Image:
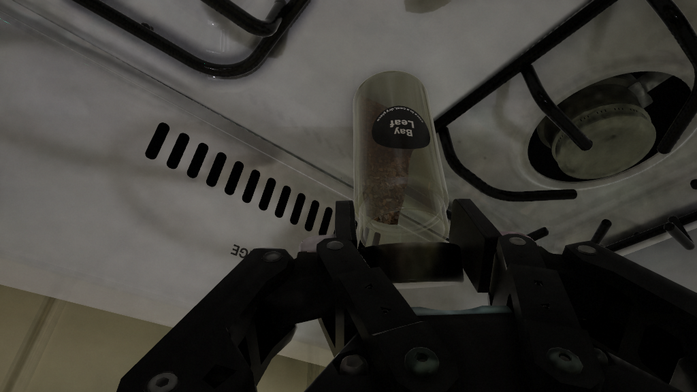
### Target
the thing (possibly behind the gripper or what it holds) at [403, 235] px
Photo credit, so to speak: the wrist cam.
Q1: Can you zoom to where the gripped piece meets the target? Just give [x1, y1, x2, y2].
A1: [290, 180, 490, 380]
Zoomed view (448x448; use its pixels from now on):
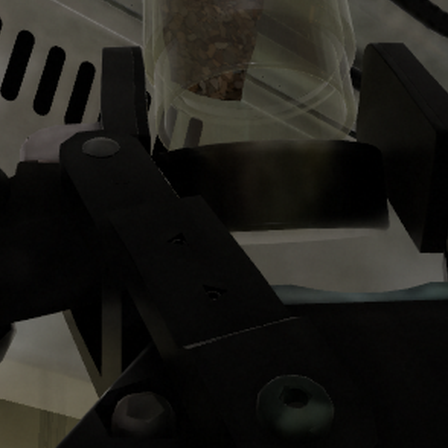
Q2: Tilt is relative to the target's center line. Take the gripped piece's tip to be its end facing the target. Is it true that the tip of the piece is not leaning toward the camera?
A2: No
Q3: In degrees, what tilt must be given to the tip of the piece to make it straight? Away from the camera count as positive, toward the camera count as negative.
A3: +23°
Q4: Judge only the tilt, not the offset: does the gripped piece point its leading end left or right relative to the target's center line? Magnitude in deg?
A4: 1° right
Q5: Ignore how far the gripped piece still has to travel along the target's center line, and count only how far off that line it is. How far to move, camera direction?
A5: 4.4 mm away from the camera.
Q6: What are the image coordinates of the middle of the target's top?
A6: (255, 124)
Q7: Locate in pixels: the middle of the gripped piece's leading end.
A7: (256, 158)
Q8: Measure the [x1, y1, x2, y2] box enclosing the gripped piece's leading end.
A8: [135, 137, 380, 174]
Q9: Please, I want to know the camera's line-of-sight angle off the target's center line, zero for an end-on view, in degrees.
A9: 57
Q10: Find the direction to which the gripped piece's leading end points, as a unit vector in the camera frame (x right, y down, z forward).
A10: [-0.04, -0.96, 0.27]
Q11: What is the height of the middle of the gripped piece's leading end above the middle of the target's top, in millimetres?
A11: 10.1
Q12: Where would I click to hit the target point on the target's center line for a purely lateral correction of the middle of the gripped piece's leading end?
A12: (259, 170)
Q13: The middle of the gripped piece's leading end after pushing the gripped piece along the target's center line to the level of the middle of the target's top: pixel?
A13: (251, 111)
